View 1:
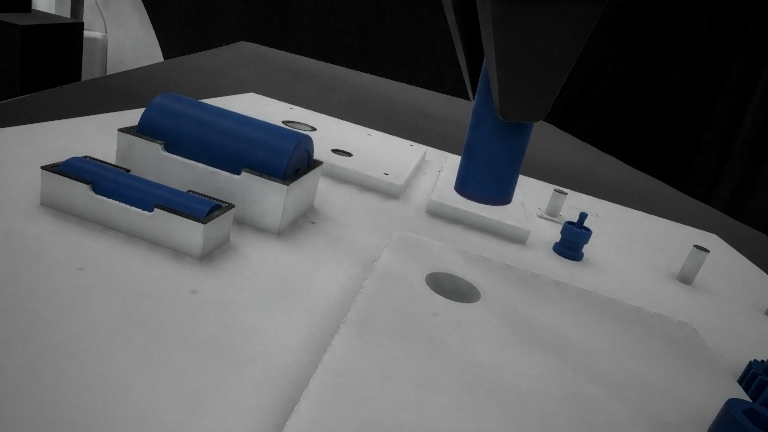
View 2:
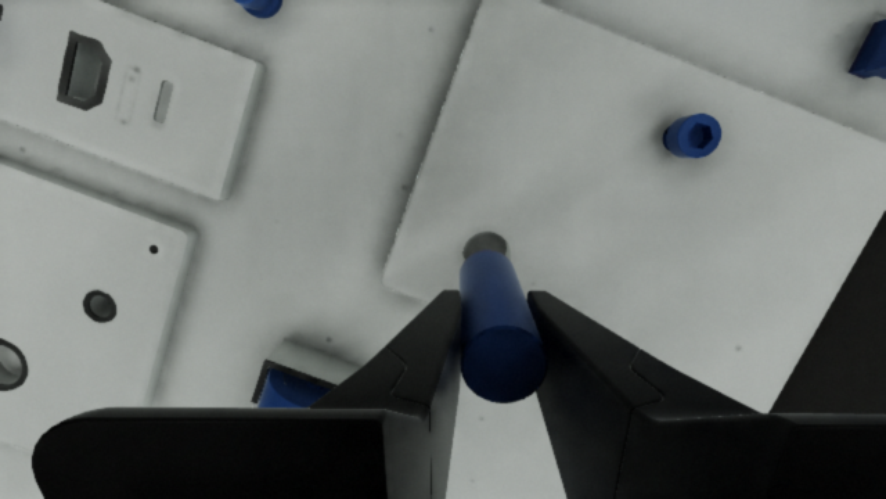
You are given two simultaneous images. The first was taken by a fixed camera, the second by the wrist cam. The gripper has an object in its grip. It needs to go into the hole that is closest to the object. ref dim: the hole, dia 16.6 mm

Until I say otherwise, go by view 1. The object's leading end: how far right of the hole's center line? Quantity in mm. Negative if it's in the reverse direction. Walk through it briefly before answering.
Leading end at [482, 195], hole at [453, 286]
Gap along the axis ≈ 28.2 mm
Pushed straight in, it lands at [450, 283]
Its miss has a component of 3.2 px left
Scale that way ≈ 3.46 px/mm
Offset = 3.2 / 3.46 = 0.9 mm
Answer: -0.9
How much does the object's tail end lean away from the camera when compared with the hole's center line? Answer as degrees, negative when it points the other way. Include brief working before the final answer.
If it were straight, the object would be seen about 76° from end-on
It's seen about 74° from end-on
Its tail end leans 76 - 74 = 2° toward the camera, so its leading end points away from the camera
Answer: -2
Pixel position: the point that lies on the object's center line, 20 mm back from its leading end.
[501, 124]
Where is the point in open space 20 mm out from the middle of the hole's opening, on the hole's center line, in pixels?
[475, 225]
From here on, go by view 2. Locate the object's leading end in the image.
[487, 276]
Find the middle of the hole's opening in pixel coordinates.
[486, 255]
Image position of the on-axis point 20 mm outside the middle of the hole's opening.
[490, 269]
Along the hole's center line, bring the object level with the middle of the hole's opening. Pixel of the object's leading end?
[481, 256]
